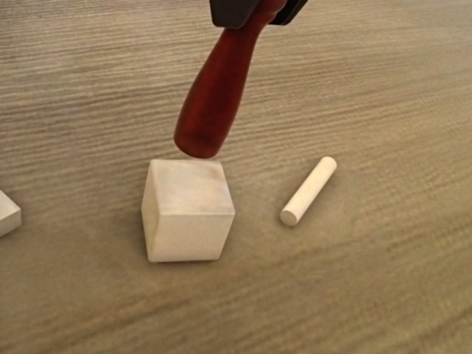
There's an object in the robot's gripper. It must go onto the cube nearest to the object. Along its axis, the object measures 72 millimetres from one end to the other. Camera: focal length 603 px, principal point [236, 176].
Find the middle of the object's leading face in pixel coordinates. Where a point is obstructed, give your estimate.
[195, 143]

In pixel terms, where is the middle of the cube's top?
[192, 184]

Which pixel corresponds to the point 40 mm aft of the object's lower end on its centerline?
[231, 52]

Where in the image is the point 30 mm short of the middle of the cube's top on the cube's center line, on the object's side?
[207, 124]

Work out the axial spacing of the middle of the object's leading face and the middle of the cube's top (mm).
18 mm

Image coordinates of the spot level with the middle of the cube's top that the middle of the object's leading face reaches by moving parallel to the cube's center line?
[187, 177]

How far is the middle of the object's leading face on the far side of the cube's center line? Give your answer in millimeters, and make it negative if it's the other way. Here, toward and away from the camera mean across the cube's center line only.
3

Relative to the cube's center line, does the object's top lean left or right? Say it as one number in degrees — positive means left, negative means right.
-6

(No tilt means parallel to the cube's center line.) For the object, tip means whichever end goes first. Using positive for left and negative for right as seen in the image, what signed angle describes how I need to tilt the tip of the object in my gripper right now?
-6°

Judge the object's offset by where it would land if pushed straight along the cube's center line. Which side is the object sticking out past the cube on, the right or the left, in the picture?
left

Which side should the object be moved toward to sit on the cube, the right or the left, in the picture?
right

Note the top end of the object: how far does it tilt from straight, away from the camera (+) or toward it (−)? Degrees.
3°

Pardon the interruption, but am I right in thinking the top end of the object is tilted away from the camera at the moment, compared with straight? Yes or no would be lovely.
Yes

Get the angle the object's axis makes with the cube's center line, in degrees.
7°
